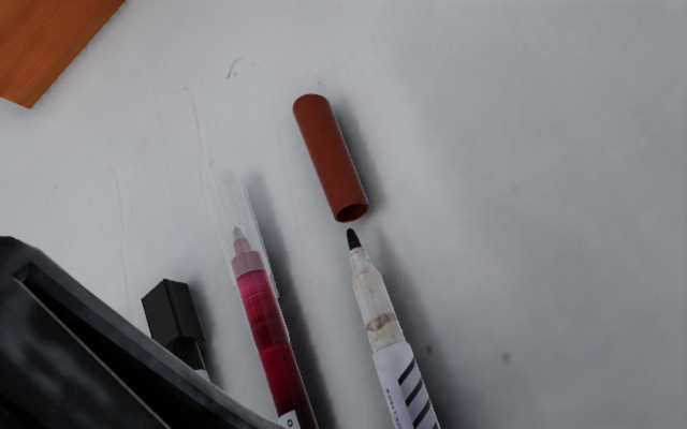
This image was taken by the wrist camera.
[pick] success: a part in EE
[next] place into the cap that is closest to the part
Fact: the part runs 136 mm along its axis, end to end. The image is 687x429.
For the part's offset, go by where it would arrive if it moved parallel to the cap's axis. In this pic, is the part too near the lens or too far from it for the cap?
Too near
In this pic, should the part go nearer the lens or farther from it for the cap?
Farther
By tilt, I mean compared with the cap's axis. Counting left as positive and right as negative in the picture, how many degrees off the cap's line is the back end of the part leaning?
2°
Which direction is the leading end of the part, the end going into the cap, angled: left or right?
right
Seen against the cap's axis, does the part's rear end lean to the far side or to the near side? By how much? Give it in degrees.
0 degrees
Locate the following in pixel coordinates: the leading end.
[349, 228]
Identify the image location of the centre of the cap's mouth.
[352, 212]
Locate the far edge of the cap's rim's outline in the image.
[354, 219]
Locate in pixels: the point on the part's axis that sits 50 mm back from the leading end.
[408, 402]
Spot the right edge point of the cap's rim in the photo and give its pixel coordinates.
[367, 207]
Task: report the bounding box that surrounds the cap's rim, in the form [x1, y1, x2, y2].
[337, 203, 367, 221]
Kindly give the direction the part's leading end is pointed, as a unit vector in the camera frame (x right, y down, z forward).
[-0.29, -0.84, 0.46]
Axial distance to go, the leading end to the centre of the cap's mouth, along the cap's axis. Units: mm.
5.3 mm
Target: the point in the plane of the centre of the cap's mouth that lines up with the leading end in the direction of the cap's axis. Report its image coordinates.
[343, 213]
